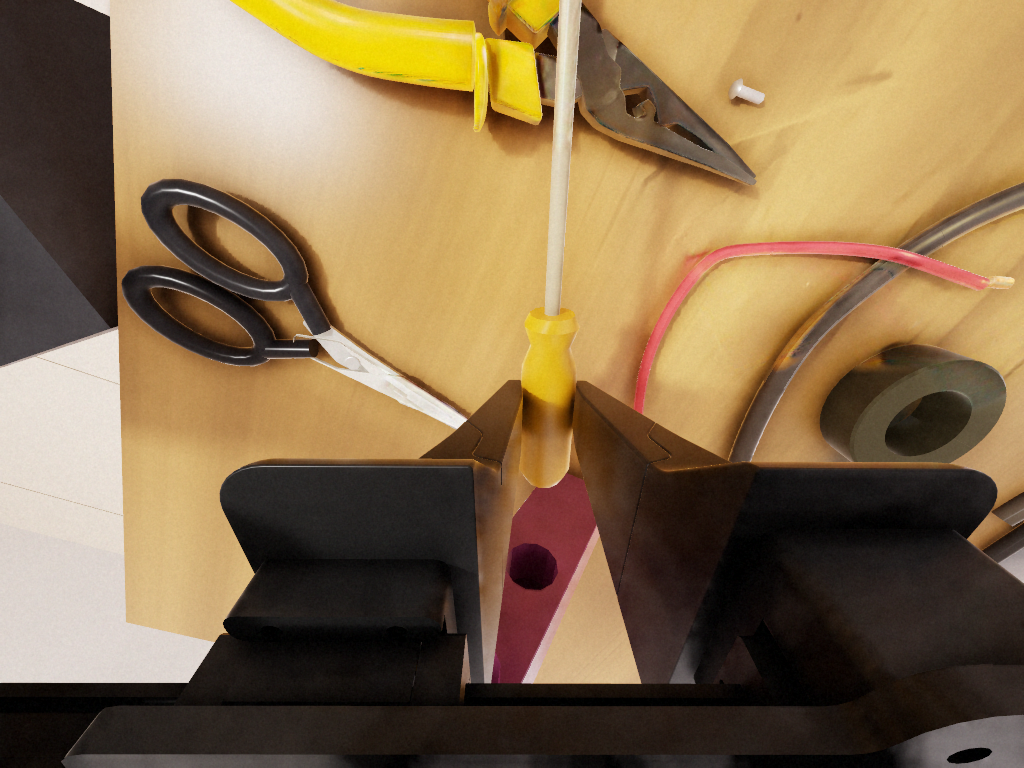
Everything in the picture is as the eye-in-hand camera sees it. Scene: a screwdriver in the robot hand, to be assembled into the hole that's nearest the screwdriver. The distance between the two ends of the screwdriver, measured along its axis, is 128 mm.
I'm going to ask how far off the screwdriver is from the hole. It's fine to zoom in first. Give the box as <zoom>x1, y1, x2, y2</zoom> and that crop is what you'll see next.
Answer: <zoom>380, 300, 780, 700</zoom>
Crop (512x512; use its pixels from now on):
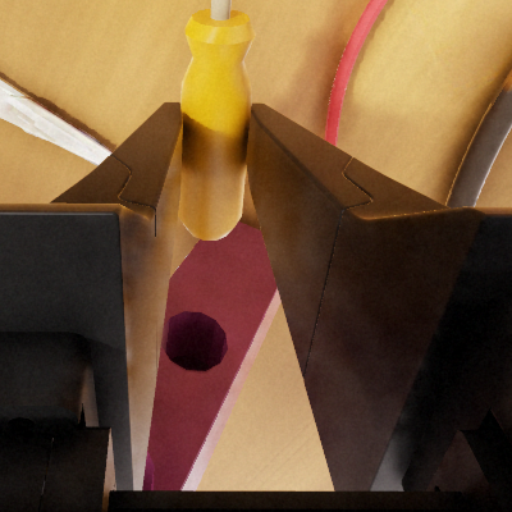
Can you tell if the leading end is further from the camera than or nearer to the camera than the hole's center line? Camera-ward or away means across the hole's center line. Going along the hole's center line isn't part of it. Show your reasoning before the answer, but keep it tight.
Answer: Leading end at (208, 227), hole at (194, 339)
Gap along the axis ≈ 34.3 mm
Pushed straight in, it lands at (193, 316)
Its miss has a component of 22.7 px further from the camera
Scale that way ≈ 2.92 px/mm
Offset = 22.7 / 2.92 = 7.8 mm
=> Further
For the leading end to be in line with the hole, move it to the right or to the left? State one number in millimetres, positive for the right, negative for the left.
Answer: +1.2
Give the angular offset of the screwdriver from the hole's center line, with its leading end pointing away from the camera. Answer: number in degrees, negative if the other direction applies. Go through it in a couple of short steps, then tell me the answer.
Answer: If it were straight, the screwdriver would be seen about 50° from end-on
It's seen about 46° from end-on
Its rear end leans 50 - 46 = 4° nearer to the camera, so its leading end points further from the camera
=> +4
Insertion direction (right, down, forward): [-0.09, 0.89, 0.45]
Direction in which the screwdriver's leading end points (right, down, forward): [0.00, 0.87, 0.49]
